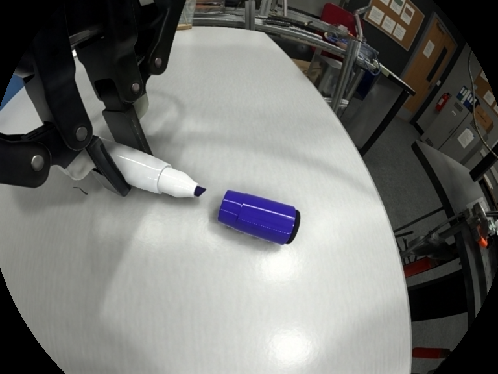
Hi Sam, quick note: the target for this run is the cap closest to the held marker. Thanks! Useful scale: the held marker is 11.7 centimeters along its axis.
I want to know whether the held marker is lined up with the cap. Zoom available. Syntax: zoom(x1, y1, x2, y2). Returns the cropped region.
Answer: zoom(170, 160, 270, 260)
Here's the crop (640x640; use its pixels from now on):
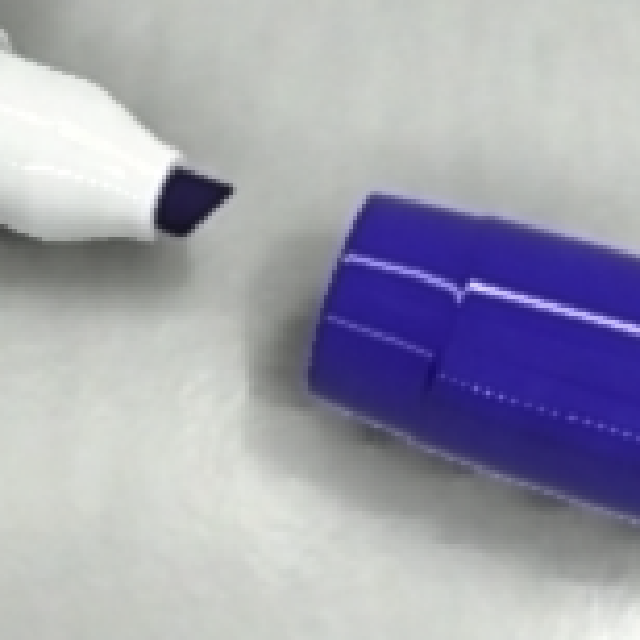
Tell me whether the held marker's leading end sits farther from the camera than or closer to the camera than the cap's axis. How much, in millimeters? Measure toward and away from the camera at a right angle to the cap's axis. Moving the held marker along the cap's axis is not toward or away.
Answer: Unclear from this view: somewhere between 1 mm closer and 10 mm farther. I'd look again from closer, or from another side.
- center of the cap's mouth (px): (339, 293)
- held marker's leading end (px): (229, 206)
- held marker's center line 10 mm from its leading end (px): (104, 162)
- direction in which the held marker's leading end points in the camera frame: [0.95, 0.32, 0.00]
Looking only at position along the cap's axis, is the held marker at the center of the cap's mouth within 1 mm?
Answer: no
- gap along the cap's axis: 10 mm
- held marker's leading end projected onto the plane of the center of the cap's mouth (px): (358, 249)
